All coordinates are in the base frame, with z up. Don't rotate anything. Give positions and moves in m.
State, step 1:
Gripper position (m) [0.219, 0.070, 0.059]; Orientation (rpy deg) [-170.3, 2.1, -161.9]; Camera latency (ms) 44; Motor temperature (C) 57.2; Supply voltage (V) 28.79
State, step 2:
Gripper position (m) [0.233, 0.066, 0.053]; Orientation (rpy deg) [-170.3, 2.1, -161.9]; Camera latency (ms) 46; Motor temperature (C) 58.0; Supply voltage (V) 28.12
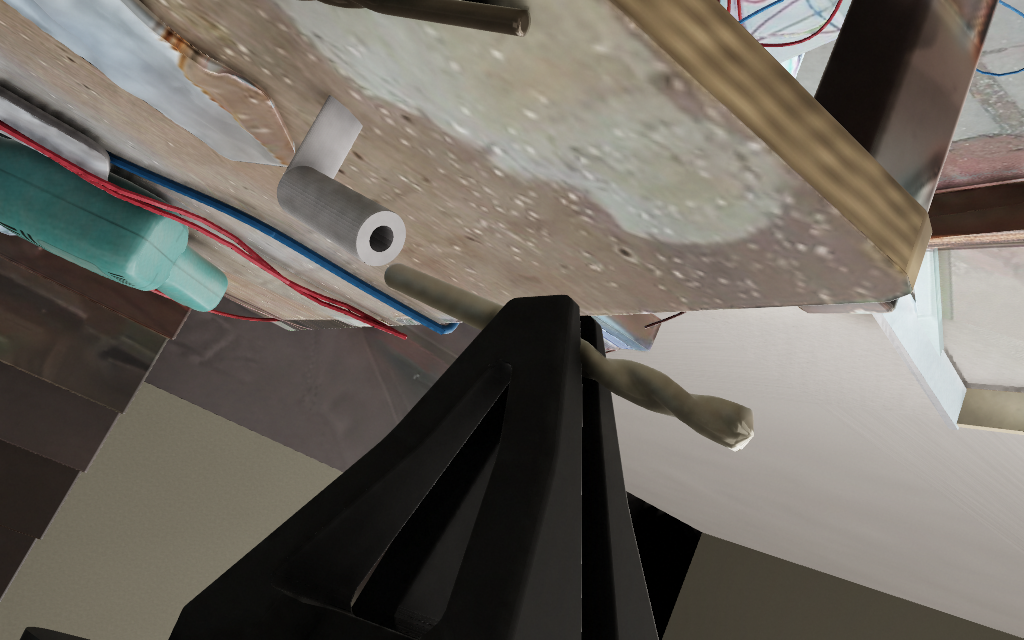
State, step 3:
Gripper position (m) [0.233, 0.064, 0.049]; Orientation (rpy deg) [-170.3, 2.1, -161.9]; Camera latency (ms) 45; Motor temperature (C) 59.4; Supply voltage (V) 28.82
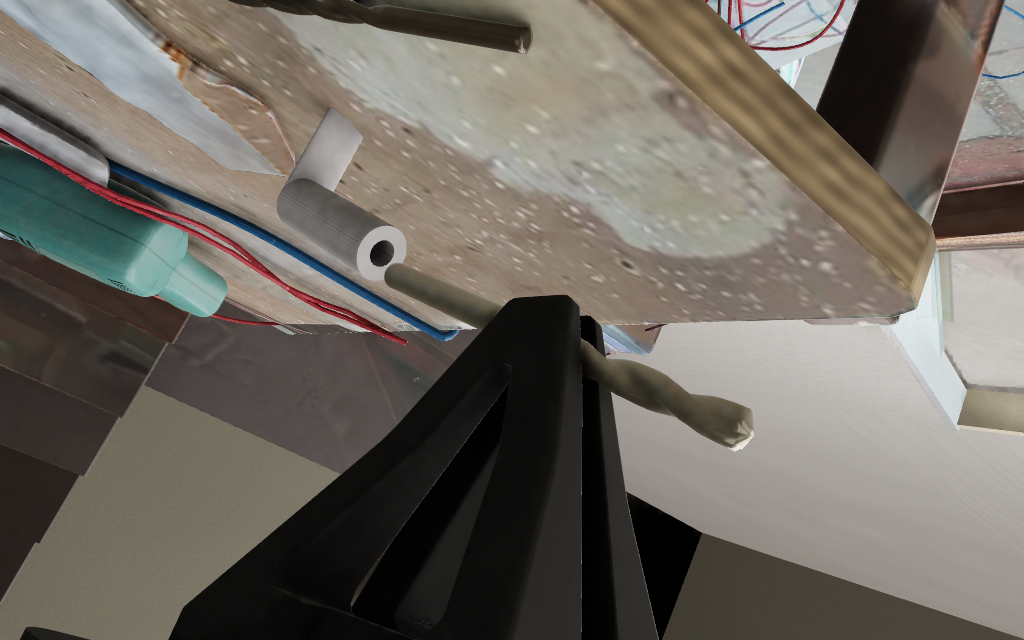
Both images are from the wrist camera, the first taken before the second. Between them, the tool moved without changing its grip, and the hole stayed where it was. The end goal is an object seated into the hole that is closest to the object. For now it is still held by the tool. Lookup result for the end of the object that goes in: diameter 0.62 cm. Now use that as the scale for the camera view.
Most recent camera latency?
45 ms

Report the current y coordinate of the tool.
0.064 m

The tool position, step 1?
[0.219, 0.070, 0.059]
